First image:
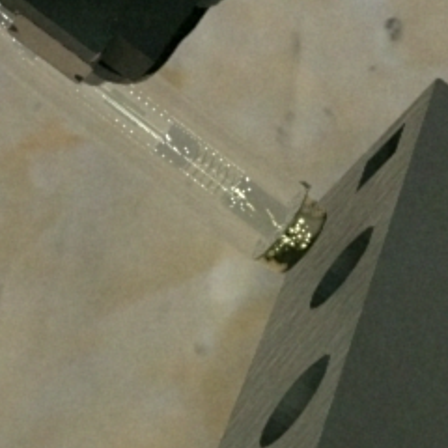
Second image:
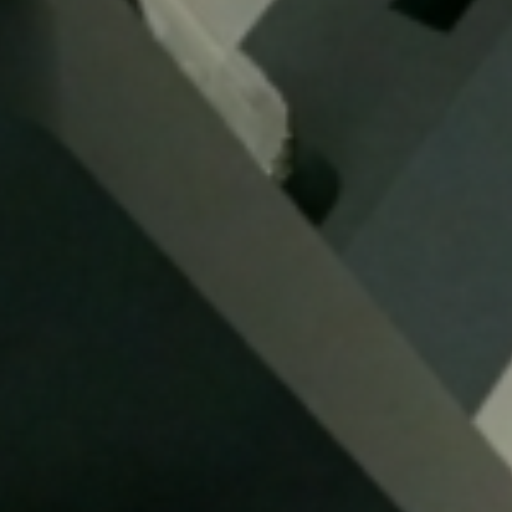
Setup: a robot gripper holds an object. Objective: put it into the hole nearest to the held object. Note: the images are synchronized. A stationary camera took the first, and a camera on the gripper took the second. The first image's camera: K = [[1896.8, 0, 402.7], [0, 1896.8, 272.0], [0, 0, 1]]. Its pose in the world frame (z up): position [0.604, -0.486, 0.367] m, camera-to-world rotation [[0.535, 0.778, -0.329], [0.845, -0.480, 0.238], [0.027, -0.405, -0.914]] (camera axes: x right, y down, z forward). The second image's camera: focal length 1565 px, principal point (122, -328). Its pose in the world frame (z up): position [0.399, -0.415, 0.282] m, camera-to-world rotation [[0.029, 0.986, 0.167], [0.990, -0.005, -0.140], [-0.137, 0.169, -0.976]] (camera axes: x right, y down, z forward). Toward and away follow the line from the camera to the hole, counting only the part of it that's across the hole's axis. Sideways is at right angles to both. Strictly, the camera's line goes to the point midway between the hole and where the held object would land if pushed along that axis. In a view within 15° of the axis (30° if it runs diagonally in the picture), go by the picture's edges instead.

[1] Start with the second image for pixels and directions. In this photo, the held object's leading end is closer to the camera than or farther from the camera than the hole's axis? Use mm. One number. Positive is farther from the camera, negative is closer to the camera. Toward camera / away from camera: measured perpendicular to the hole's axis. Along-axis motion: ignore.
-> 1.6

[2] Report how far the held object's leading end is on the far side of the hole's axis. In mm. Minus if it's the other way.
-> 1.6

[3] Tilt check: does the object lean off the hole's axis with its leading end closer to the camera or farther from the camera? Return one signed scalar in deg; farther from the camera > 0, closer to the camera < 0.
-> 1
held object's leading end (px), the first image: (307, 246)
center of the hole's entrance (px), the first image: (342, 267)
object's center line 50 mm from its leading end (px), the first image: (48, 49)
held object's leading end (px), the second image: (259, 160)
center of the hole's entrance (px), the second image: (283, 196)
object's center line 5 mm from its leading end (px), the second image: (241, 139)
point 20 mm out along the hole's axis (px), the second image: (210, 108)
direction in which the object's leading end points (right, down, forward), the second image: [0.50, 0.70, 0.51]
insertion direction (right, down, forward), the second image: [0.50, 0.71, 0.50]
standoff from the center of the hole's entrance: 6.1 mm
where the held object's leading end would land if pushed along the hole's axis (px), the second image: (280, 186)
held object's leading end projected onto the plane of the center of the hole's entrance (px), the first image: (337, 269)
